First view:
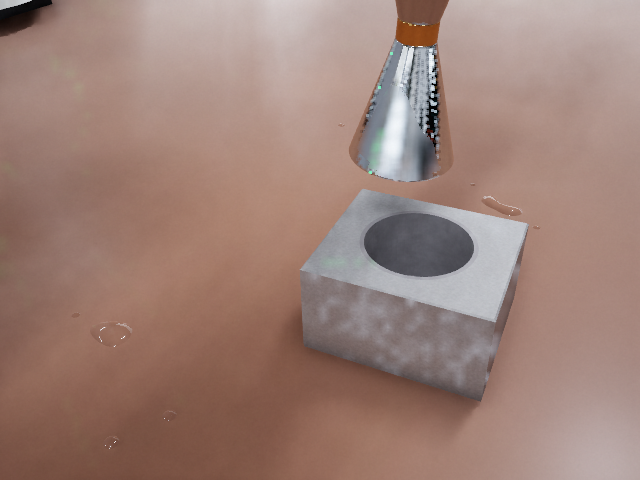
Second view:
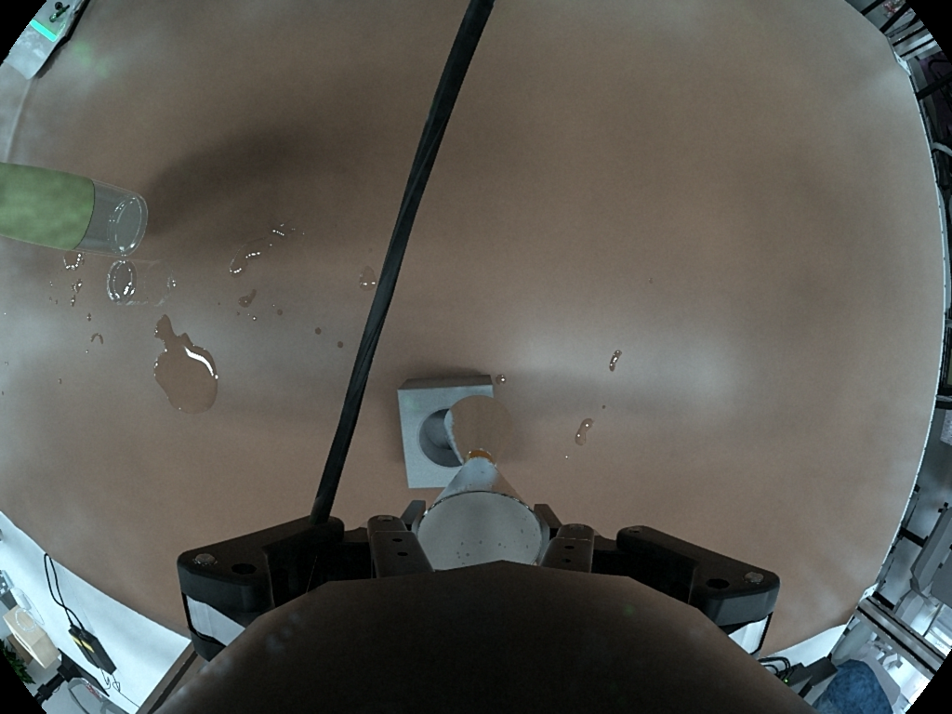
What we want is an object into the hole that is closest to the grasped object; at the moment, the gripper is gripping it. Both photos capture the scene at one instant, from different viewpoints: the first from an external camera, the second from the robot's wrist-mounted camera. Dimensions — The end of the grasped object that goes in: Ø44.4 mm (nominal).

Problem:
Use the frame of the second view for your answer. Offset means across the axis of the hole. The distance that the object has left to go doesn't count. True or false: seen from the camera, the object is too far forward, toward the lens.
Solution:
True
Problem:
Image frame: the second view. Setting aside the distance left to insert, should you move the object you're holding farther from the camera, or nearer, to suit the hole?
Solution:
Farther
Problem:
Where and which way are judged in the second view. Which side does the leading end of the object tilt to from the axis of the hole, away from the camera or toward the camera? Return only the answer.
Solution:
toward
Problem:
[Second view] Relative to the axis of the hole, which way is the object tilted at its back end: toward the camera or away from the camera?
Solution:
away
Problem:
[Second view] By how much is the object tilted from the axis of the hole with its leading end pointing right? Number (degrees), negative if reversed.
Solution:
0
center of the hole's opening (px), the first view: [418, 242]
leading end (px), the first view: [400, 153]
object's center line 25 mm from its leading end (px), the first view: [408, 99]
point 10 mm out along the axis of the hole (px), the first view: [420, 222]
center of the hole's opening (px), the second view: [450, 438]
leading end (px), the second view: [478, 427]
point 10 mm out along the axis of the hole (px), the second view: [449, 443]
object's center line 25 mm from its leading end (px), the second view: [478, 443]
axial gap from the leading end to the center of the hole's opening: 28.1 mm
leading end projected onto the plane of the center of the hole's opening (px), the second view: [477, 415]
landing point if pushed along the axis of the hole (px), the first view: [397, 209]
